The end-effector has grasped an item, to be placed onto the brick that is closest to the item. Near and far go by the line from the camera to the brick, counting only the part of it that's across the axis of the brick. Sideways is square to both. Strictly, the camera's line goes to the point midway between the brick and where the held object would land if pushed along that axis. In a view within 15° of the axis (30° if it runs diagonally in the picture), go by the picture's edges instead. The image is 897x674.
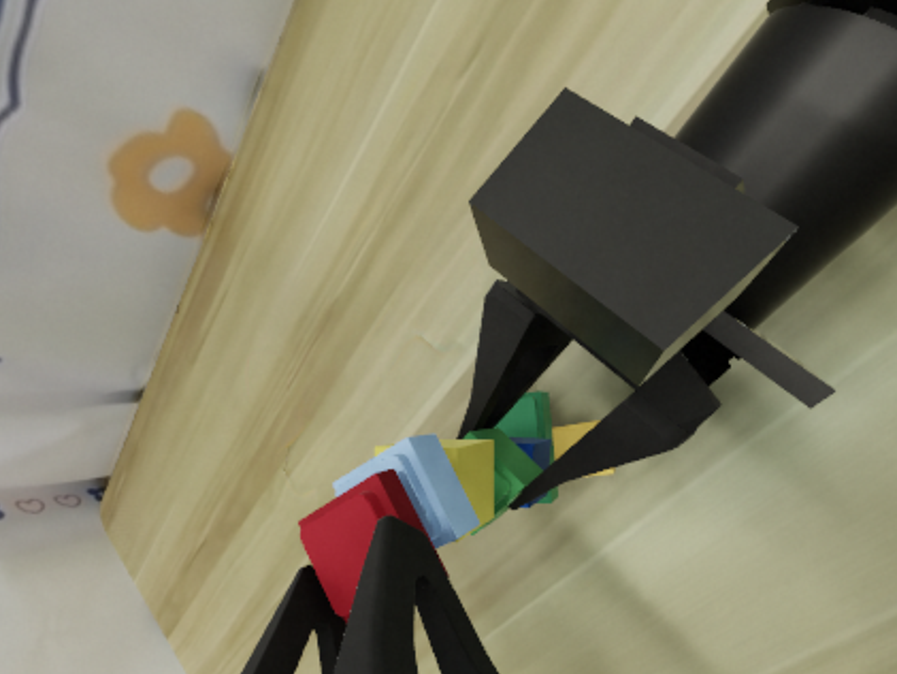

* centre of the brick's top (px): (380, 512)
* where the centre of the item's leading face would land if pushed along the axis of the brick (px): (386, 539)
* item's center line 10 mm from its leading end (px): (358, 553)
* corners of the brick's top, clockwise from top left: (331, 489), (395, 450), (438, 539), (367, 569)
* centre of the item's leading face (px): (379, 542)
